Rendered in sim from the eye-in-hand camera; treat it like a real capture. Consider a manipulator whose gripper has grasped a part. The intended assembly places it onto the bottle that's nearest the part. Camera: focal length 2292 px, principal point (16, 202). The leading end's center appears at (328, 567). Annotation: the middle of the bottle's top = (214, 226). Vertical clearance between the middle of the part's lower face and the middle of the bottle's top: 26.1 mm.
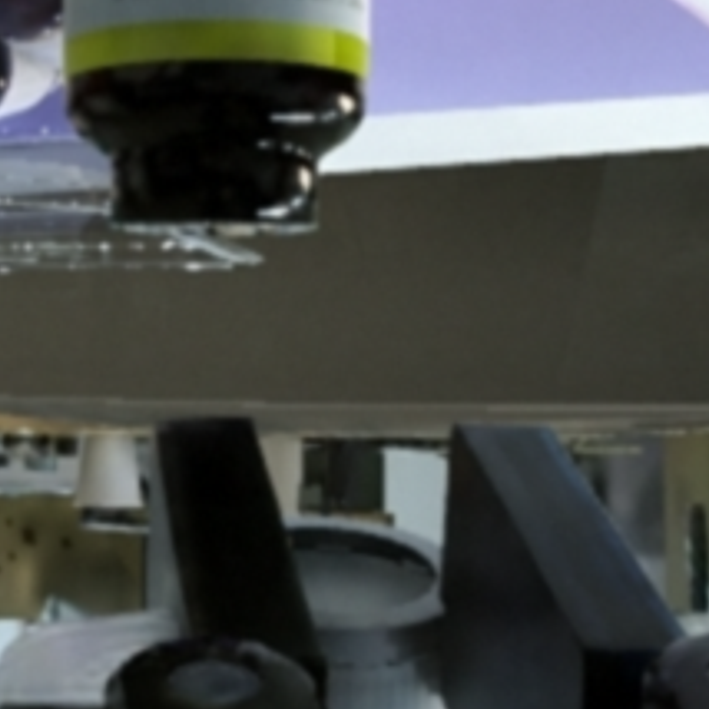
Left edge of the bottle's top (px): (110, 225)
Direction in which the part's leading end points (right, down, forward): [0.01, -0.97, -0.24]
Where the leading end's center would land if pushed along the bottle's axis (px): (328, 229)
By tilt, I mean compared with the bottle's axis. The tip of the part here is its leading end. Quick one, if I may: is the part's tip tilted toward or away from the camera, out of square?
Toward
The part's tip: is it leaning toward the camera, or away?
toward
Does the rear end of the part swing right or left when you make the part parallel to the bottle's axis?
Right
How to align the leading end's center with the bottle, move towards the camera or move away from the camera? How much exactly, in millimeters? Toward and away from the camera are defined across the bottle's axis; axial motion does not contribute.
Hard to tell from this view: probably between 7.0 mm towards and 4.0 mm away. A closer look or another angle would help.
